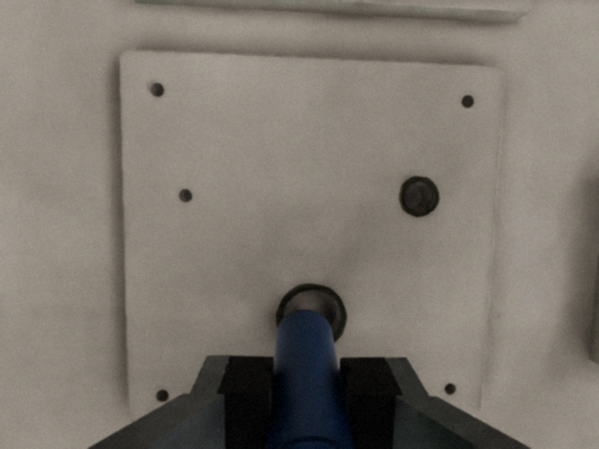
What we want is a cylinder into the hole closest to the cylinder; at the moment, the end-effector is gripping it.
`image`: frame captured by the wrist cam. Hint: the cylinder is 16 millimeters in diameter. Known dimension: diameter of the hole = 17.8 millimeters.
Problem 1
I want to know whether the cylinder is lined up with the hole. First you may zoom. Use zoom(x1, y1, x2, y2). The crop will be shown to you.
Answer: zoom(140, 209, 380, 449)
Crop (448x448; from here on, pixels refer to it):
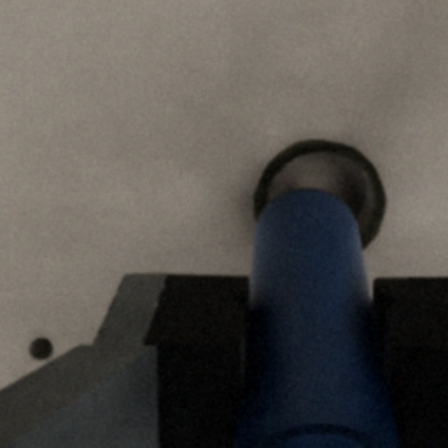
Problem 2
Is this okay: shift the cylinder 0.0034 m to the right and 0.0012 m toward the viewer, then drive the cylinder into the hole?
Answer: No. Tilt the cylinder's tail end 5 deg to the right and 6 deg toward the viewer, pivoting on its leading end. Then make that move, and guide it straight in.
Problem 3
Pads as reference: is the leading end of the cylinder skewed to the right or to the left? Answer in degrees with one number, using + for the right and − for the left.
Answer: 0
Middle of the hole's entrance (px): (320, 205)
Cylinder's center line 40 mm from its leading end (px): (315, 428)
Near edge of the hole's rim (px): (306, 153)
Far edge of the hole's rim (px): (334, 255)
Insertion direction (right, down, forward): [-0.08, -0.10, 0.99]
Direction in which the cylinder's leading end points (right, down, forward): [-0.01, -0.22, 0.98]
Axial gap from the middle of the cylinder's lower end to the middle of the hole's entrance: 0.0069 m
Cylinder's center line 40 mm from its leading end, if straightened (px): (342, 385)
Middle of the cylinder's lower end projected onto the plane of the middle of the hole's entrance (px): (302, 218)
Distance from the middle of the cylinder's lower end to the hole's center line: 0.0036 m
